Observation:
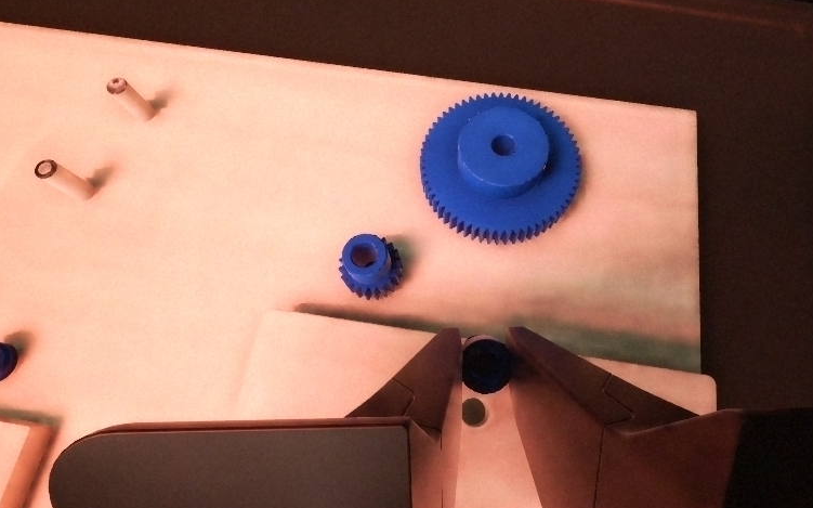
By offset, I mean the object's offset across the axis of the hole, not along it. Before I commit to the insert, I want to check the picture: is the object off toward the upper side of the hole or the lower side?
It's off toward the upper side in the picture.
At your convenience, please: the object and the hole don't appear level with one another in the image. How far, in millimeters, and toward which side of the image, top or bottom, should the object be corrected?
Toward the bottom, 17.3 mm
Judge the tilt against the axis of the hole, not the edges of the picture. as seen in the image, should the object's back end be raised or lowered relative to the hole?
it should be raised.
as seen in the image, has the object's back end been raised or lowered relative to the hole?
it's been lowered.
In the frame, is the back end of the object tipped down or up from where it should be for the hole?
down
